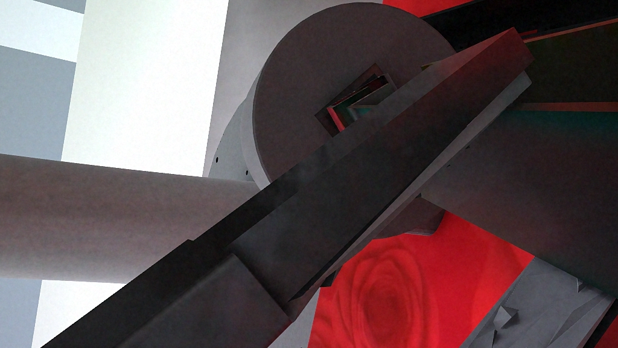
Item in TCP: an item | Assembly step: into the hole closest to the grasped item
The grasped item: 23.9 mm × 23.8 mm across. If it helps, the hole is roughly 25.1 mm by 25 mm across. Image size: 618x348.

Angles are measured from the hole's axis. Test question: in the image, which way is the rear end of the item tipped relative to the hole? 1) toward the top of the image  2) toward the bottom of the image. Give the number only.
2

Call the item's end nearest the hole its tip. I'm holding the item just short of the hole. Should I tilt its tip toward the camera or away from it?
Toward the camera.

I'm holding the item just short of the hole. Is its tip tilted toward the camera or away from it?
Away from the camera.

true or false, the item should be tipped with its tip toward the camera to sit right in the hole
true

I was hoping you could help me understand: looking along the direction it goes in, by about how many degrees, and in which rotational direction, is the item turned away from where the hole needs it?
10° clockwise

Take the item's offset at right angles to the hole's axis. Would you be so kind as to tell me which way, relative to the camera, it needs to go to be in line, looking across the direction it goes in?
Away from the camera
